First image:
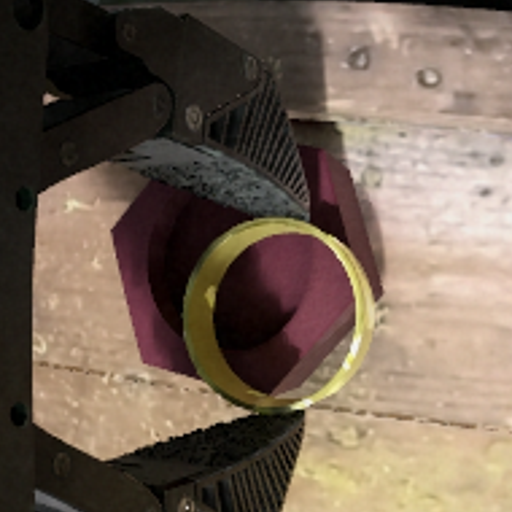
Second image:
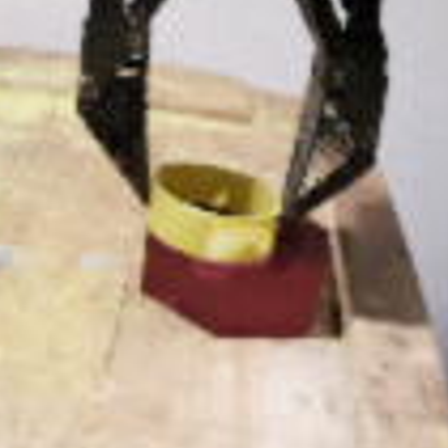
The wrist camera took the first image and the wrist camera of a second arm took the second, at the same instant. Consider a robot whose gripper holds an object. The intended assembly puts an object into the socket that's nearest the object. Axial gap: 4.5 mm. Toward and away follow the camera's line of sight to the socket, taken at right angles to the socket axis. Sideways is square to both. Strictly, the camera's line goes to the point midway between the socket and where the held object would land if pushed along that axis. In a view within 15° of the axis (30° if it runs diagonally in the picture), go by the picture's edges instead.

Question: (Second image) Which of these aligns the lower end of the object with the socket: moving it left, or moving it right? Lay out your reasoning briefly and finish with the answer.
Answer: Leading end at (209, 231), socket at (243, 224)
Gap along the axis ≈ 4.5 mm
Pushed straight in, it lands at (208, 240)
Its miss has a component of 32.4 px left
Scale that way ≈ 2.4 px/mm
Offset = 32.4 / 2.4 = 13.5 mm
Final answer: Right
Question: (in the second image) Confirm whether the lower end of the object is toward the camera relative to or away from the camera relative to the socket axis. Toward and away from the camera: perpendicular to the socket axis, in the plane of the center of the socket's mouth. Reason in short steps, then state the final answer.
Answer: The second image: leading end at (209, 231), socket at (243, 224)
The first image: leading end at (288, 315), socket at (226, 258)
Let g be the gap along the axis, d the offset away from the second image's camera, and s the offset to the right in the second image
s ≈ -13.5 mm
In the second image it looks -6.0 mm out along the axis: 0.91 g + 0.41 d + 0.01 s = -6.0
In the first image it looks -20.8 mm out along the axis: 0.4 g + 0.92 d + 0.02 s = -20.8
Solving: g = 4.5 mm, d = -24.3 mm
Final answer: Toward
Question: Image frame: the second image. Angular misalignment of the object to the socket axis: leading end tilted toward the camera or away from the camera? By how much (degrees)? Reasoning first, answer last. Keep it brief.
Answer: If it were straight, the object would be seen about 65° from end-on
It's seen about 62° from end-on
Its tail end leans 65 - 62 = 3° toward the camera, so its leading end points away from the camera
Final answer: 3 degrees away
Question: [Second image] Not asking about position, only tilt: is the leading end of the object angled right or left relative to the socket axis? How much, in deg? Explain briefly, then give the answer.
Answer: Leading end at (209, 231)
20 mm back along its center line: (217, 190)
If it were straight, that would be at (216, 188)
The difference has a component of 1.2 px right
At about 2.56 px/mm, that's 1.2 / 2.56 = 0.5 mm
Its tail end leans asin(0.5 / 20) = 1° that way, so its leading end points left
Final answer: 1 degree left
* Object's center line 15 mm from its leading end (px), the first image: (274, 315)
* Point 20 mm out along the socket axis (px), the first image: (198, 253)
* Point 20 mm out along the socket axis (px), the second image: (250, 184)
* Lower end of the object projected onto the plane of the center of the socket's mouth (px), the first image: (293, 315)
